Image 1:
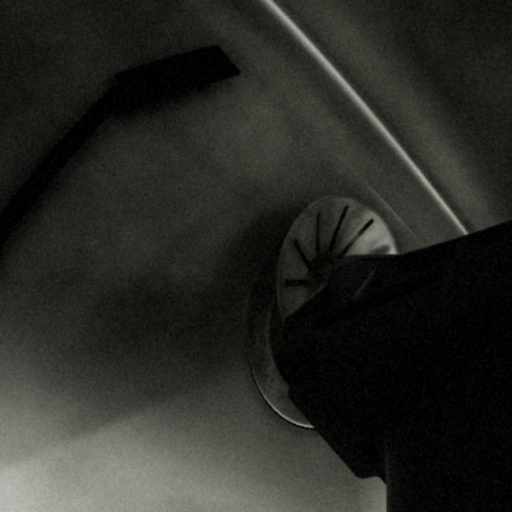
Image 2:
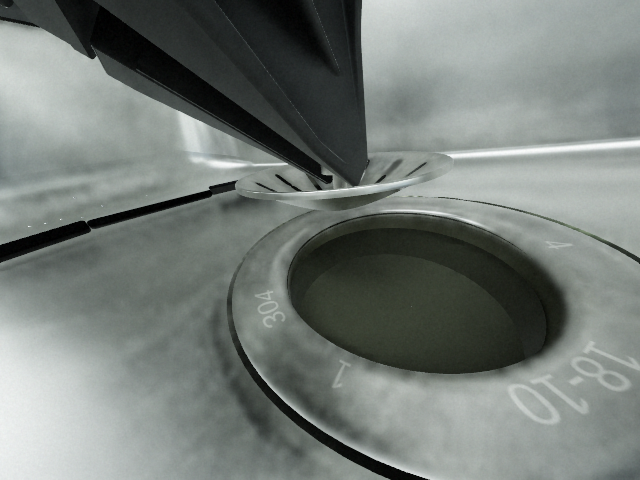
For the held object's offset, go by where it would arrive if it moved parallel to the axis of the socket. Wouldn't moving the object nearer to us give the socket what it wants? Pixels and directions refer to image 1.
No
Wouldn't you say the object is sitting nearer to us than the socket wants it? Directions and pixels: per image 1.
Yes
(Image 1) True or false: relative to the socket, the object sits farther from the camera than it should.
False
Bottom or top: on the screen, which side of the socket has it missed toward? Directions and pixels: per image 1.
top
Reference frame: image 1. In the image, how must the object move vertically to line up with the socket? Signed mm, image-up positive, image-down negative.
-22.3 mm
